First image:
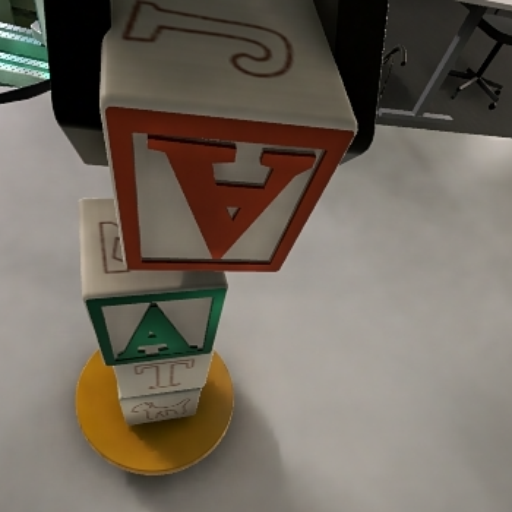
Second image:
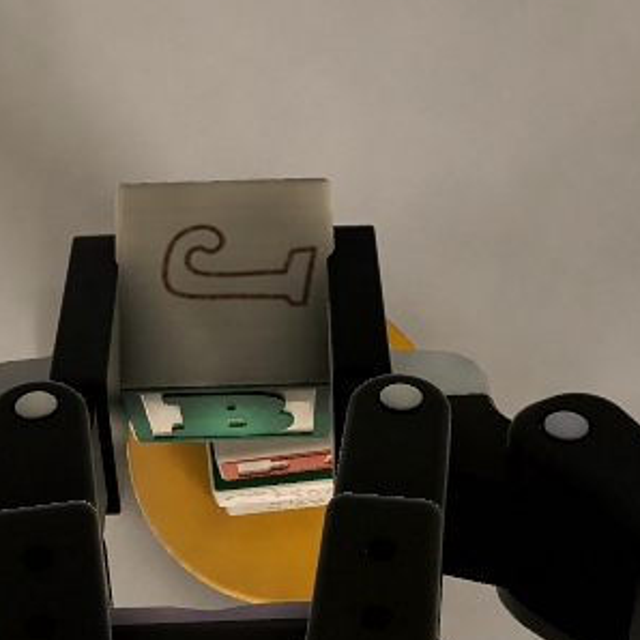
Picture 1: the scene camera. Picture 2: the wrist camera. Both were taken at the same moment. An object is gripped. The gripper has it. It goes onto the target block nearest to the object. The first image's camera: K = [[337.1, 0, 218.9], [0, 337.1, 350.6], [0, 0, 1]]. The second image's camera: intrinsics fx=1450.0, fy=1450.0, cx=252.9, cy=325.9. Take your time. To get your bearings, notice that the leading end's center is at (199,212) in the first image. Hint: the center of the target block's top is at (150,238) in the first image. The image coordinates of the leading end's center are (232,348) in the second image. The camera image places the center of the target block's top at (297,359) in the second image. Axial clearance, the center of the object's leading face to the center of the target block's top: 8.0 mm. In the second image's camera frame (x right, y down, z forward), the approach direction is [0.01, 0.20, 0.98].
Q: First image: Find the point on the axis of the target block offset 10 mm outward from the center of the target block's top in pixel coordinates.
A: (148,199)
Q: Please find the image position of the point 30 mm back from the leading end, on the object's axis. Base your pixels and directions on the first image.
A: (226,35)
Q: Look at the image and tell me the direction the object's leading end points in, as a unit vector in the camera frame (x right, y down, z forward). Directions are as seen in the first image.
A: [-0.17, 0.37, 0.91]
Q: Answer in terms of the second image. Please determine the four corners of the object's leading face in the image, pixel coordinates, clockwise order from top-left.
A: (135,260), (325,255), (333,440), (135,445)
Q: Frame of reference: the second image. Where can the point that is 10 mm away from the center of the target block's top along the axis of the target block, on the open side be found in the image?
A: (298,347)
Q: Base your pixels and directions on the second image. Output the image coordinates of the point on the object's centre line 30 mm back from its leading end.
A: (224,279)
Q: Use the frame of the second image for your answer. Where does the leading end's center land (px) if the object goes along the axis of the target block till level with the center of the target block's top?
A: (233,357)
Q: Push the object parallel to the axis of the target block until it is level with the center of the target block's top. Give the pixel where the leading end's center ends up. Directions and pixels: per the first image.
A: (196,241)
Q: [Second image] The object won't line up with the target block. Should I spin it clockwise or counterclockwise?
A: Spin it 6° counterclockwise.
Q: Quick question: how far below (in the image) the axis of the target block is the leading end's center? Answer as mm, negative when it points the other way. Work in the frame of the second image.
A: 0
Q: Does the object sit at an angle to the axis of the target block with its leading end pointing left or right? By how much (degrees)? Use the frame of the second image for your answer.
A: Right, 1°
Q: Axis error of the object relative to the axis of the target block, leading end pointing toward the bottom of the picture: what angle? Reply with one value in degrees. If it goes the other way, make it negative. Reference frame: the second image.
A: 8
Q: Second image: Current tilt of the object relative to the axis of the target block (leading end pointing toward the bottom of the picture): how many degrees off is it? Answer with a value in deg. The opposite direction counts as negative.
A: 8
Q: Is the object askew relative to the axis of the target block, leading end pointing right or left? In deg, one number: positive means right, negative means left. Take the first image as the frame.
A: -1
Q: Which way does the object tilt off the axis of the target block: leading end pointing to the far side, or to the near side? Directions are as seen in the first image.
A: Far side
